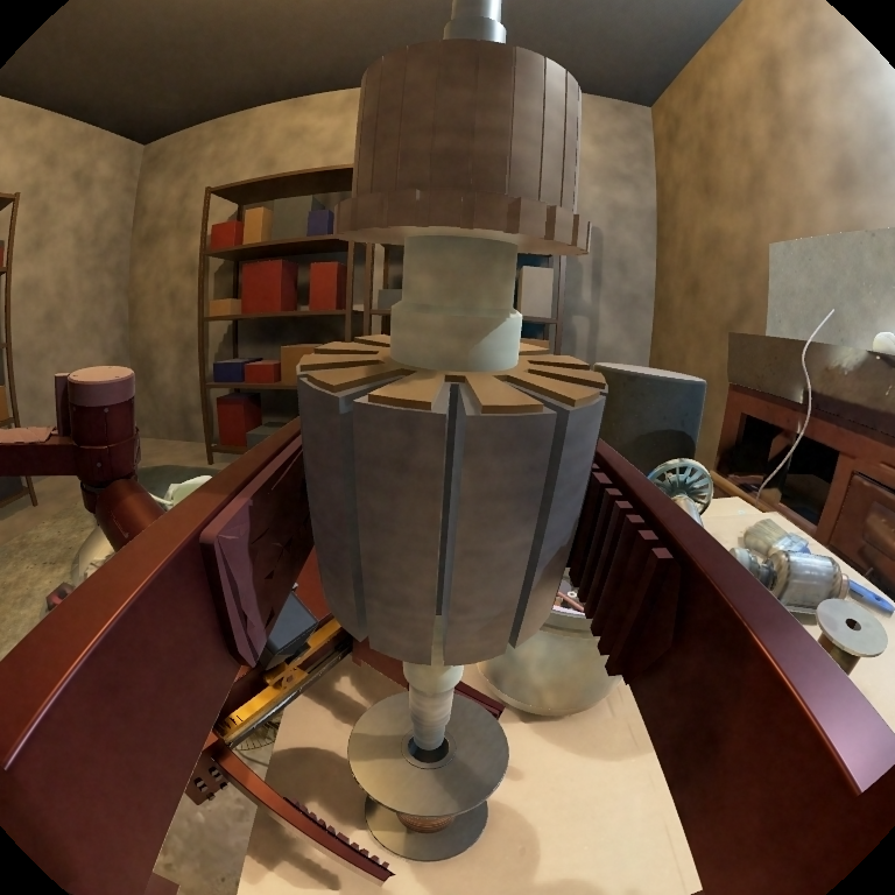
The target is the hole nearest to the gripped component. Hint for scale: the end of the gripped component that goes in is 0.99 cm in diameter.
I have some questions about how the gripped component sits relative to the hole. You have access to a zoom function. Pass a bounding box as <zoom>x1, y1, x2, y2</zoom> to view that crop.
<zoom>380, 680, 500, 800</zoom>
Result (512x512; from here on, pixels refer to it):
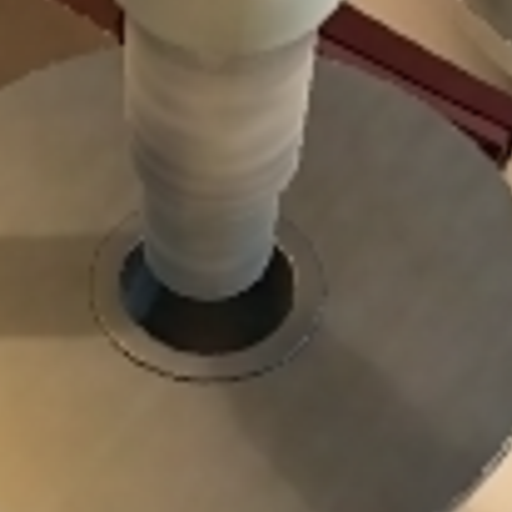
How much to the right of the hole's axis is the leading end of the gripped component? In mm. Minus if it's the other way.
0
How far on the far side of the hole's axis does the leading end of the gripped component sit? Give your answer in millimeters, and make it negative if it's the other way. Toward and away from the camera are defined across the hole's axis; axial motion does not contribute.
0
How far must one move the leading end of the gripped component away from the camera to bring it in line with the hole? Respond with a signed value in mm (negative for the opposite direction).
0
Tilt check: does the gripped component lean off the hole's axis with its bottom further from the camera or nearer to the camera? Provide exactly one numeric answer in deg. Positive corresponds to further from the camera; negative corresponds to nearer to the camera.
8
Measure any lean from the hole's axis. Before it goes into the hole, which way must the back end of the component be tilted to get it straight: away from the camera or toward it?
The back end must be tilted 8° away from the camera.
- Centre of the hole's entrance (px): (207, 283)
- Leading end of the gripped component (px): (206, 249)
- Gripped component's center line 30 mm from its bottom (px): (218, 70)
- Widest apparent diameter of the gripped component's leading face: 128 px
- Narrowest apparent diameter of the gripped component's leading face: 108 px
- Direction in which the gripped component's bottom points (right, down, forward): [-0.06, 0.91, 0.42]
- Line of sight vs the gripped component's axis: 24°
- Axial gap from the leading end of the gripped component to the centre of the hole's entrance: 6 mm
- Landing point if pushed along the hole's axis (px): (205, 283)
